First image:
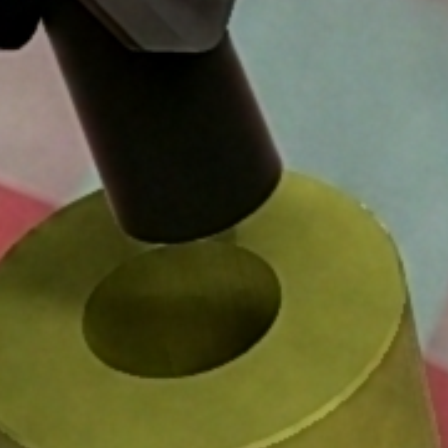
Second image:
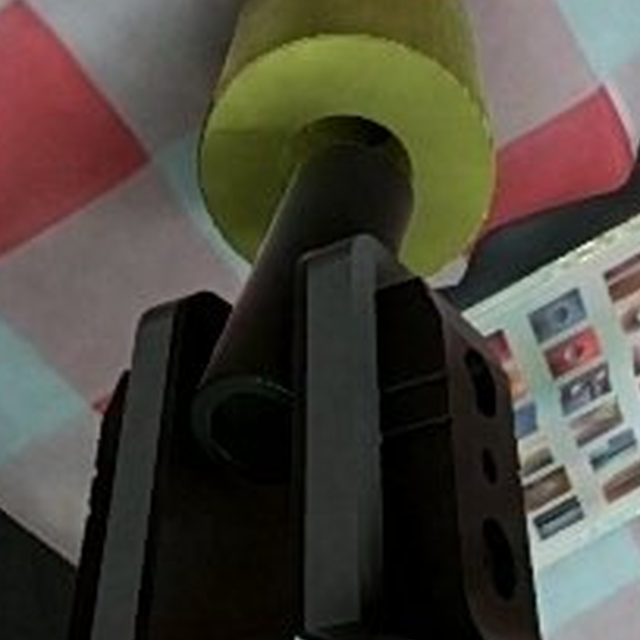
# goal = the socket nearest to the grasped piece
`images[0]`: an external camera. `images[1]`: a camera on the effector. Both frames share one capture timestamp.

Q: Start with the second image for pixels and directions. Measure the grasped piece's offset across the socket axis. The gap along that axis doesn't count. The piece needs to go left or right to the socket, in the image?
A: Left
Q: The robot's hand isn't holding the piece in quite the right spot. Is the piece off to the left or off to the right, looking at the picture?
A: It's off to the right.
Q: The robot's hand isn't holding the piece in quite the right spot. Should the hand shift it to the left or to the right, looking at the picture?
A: It should shift it to the left.
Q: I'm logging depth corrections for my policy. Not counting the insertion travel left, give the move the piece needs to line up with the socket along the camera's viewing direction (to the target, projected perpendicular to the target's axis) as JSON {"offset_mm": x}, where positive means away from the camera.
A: {"offset_mm": 4.0}
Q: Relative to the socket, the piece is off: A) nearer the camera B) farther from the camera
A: A
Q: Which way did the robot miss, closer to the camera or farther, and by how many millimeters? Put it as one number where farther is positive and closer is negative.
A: -4.0 mm
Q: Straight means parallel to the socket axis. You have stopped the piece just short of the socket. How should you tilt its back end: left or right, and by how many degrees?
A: Right, 10°
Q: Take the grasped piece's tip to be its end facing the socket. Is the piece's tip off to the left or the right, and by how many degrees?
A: The right, 10°
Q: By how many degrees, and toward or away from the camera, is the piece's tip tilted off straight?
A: 3 degrees, toward the camera.
